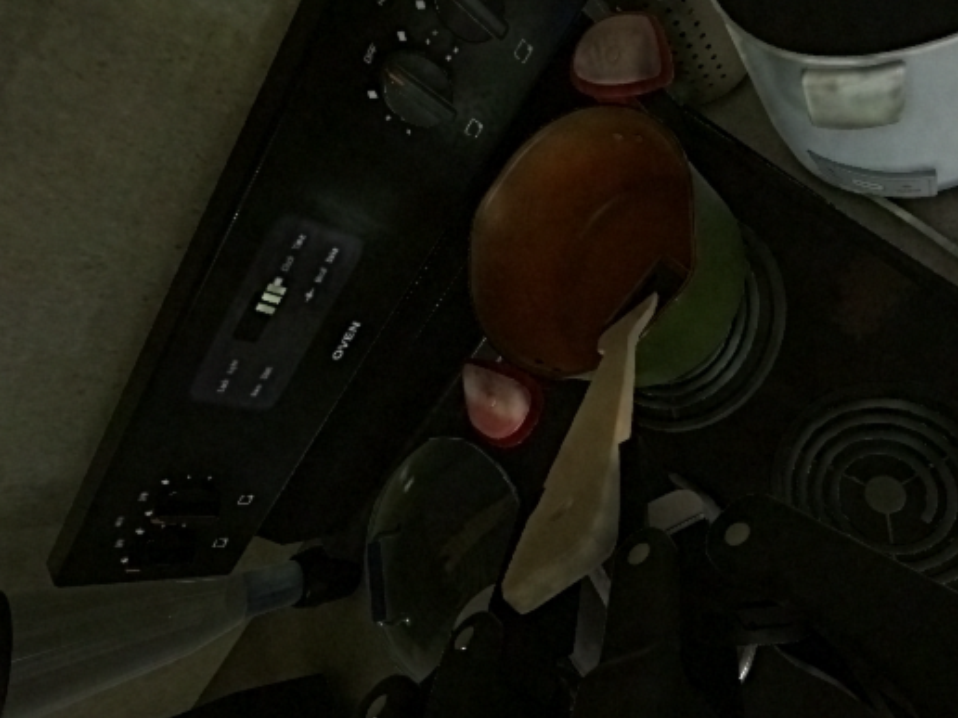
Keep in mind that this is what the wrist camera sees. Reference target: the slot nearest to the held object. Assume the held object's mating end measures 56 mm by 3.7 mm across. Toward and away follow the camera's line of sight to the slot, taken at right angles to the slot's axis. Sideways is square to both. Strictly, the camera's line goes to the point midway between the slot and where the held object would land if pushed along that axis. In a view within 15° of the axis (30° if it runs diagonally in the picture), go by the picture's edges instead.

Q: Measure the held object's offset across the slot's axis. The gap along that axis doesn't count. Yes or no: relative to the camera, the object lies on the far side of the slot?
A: Yes
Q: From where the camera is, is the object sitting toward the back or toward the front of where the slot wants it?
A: back
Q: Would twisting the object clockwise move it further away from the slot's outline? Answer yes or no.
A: Yes
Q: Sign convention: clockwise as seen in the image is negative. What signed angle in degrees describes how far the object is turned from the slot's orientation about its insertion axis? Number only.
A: -13
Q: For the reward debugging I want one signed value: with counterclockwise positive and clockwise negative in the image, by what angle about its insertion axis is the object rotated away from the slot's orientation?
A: -13°
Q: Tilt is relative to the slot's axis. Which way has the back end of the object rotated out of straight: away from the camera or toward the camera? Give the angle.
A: Toward the camera, 10°
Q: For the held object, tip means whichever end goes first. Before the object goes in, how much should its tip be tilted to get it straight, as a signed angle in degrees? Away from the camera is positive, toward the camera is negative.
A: -10°
